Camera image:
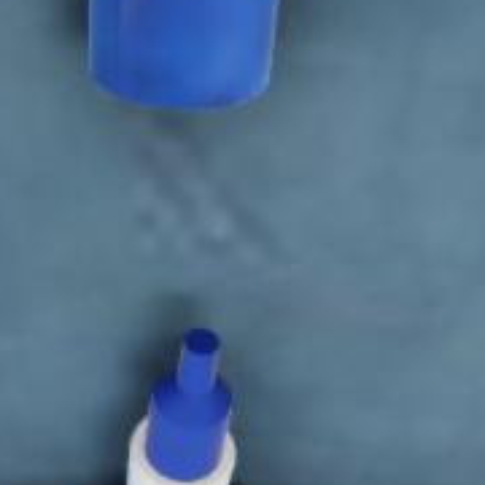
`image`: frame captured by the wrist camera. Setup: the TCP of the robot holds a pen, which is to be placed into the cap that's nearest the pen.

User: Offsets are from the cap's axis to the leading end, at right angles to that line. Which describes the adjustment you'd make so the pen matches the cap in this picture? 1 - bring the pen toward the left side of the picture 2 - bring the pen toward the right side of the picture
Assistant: 1

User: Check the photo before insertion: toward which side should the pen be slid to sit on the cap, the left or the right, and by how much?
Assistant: The left, 4 mm

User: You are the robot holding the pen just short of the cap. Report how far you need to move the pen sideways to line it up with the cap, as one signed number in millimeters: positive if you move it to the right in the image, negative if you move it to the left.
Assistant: -4 mm
